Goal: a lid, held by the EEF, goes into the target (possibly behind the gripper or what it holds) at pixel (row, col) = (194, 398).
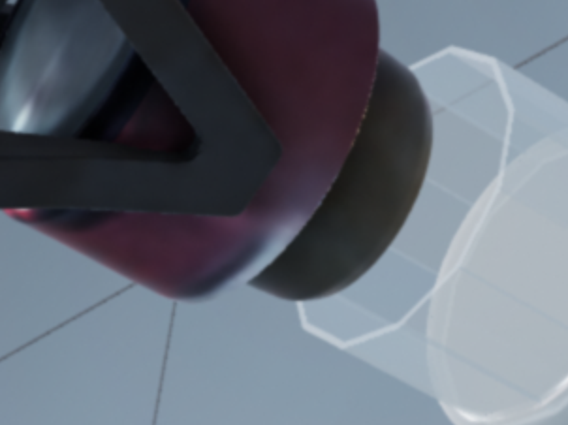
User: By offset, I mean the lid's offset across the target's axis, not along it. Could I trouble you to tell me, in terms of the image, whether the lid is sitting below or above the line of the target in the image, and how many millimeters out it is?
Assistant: Below, 3.0 mm

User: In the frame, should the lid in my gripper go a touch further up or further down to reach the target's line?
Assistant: up
